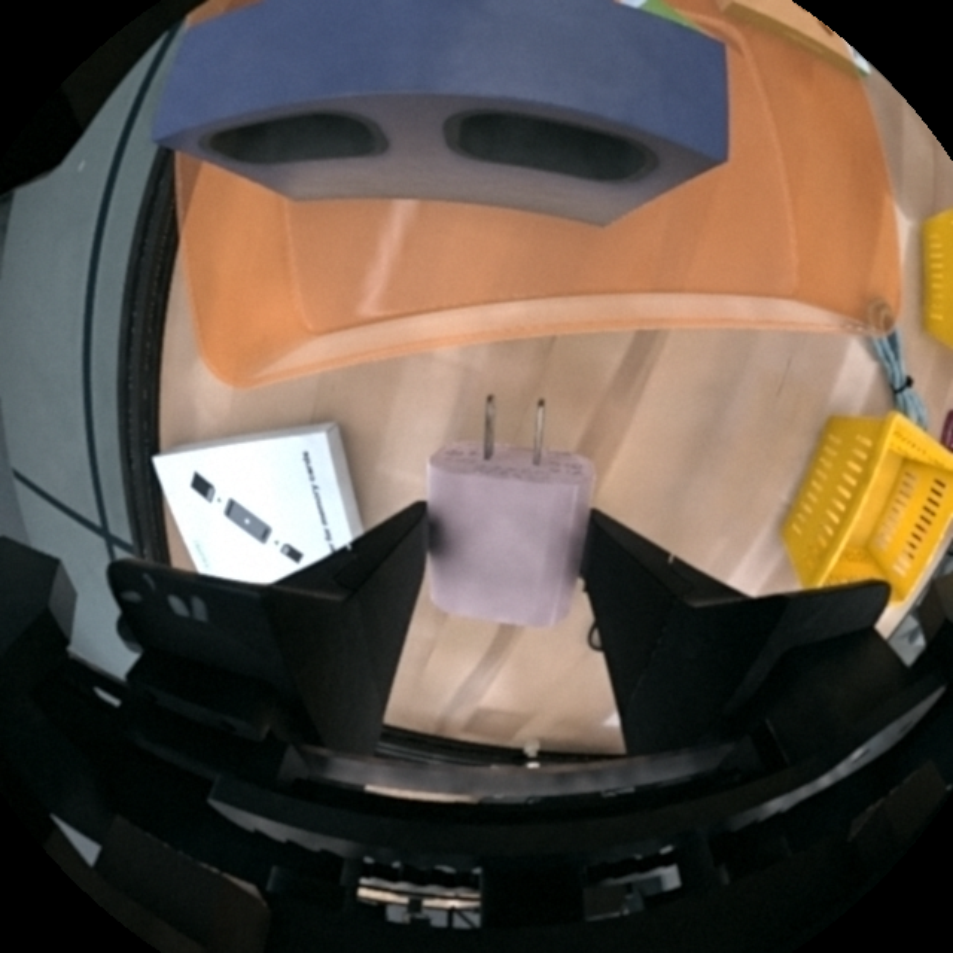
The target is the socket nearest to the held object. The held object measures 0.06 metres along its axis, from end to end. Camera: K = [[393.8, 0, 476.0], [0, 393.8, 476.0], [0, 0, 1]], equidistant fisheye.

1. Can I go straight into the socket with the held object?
No. Swing the held object's rear end 6° left and 3° farther from the camera, pivoting on its leading end. Then push it straight in.

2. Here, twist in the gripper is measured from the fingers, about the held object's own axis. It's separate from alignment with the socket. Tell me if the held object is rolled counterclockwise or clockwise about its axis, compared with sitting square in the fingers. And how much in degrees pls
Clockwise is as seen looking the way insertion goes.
11° counterclockwise

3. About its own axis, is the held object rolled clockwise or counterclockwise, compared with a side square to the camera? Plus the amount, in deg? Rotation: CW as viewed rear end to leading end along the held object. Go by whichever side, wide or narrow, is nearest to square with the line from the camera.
6° counterclockwise

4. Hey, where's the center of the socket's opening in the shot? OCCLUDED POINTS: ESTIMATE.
[549, 149]

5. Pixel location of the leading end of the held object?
[516, 396]

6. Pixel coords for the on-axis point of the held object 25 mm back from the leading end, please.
[510, 489]

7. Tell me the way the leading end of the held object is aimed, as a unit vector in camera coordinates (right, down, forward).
[0.04, -0.94, -0.35]

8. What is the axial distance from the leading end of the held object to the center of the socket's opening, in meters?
0.0641

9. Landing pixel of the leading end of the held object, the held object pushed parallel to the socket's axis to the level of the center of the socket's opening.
[552, 150]

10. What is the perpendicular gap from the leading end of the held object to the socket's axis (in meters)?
0.0008
